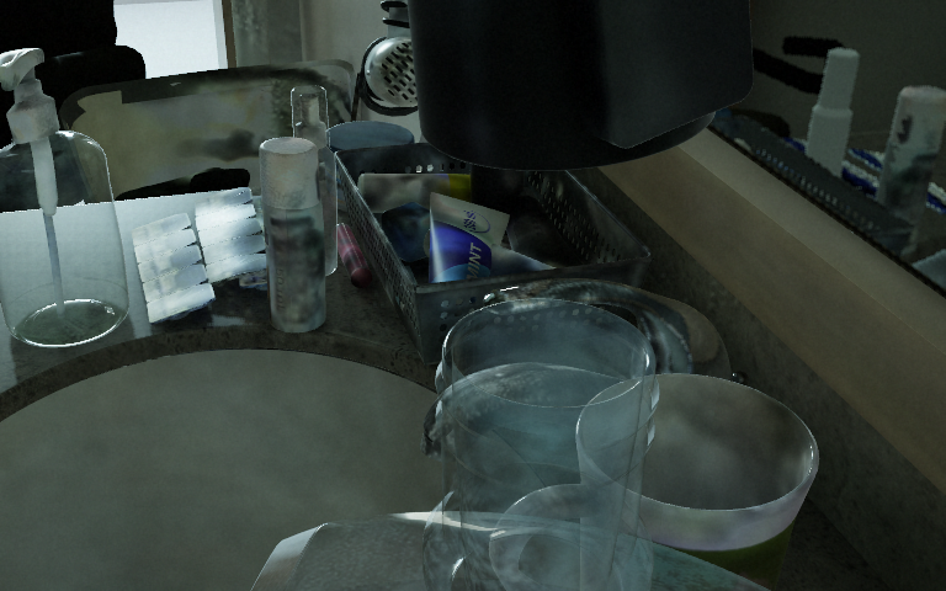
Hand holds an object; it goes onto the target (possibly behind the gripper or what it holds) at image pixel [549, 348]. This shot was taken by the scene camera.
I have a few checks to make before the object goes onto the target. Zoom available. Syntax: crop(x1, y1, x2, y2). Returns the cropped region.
crop(270, 0, 850, 580)
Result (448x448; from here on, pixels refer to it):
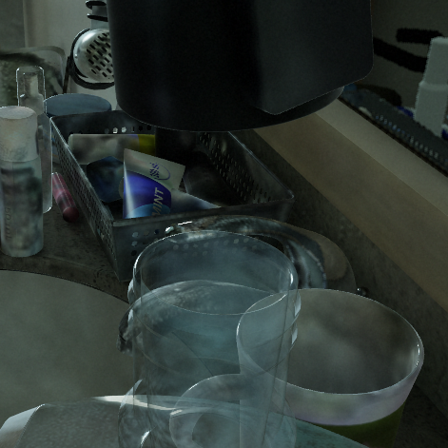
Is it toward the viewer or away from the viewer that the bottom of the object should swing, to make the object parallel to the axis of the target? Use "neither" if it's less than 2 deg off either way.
neither
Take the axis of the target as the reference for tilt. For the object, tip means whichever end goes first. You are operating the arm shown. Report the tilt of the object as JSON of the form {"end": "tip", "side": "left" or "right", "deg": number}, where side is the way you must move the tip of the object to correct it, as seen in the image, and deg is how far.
{"end": "tip", "side": "left", "deg": 7}
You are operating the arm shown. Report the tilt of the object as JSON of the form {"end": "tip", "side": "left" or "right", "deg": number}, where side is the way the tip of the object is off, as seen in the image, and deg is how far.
{"end": "tip", "side": "right", "deg": 7}
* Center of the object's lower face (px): [227, 89]
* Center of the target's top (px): [216, 269]
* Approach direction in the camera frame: [-0.02, 0.88, 0.48]
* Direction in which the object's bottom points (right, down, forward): [0.10, 0.87, 0.48]
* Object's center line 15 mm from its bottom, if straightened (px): [232, 8]
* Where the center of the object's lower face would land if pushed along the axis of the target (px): [216, 268]
